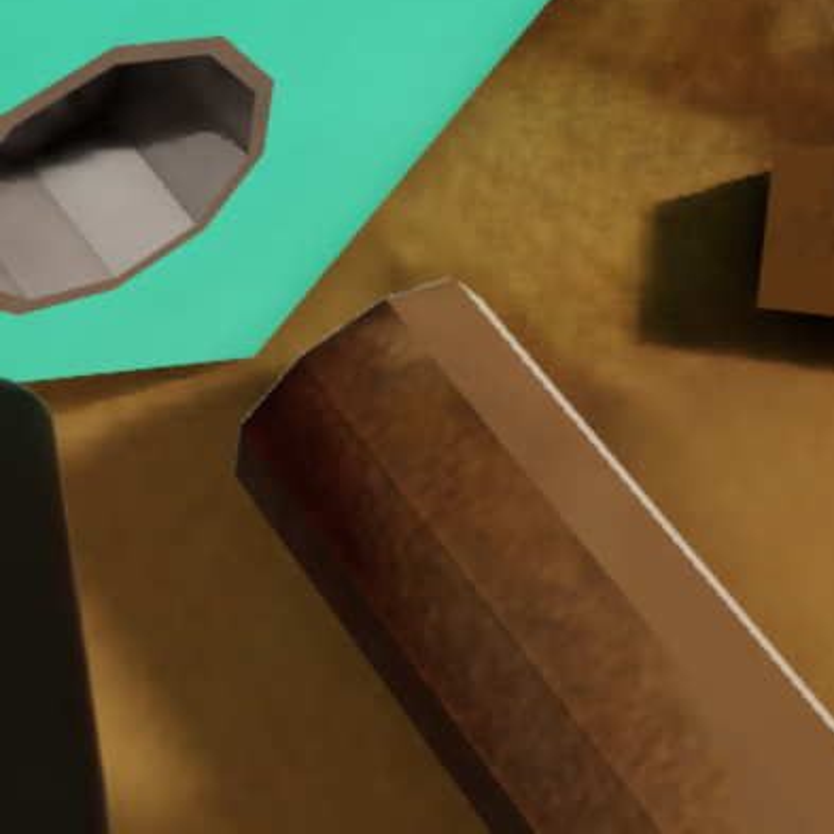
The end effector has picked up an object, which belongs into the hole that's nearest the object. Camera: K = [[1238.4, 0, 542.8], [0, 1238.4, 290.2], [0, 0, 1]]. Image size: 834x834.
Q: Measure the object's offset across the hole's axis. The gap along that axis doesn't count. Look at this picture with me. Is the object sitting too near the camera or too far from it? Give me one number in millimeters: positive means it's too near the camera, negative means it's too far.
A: -20.5 mm
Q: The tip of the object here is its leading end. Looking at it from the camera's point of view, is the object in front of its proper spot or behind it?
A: behind
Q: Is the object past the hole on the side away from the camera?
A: Yes
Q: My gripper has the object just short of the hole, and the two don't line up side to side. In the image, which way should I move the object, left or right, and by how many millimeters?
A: Left, 7.4 mm
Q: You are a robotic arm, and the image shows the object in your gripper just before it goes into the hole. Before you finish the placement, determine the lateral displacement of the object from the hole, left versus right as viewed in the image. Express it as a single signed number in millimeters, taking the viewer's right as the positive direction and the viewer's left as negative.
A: +7.4 mm
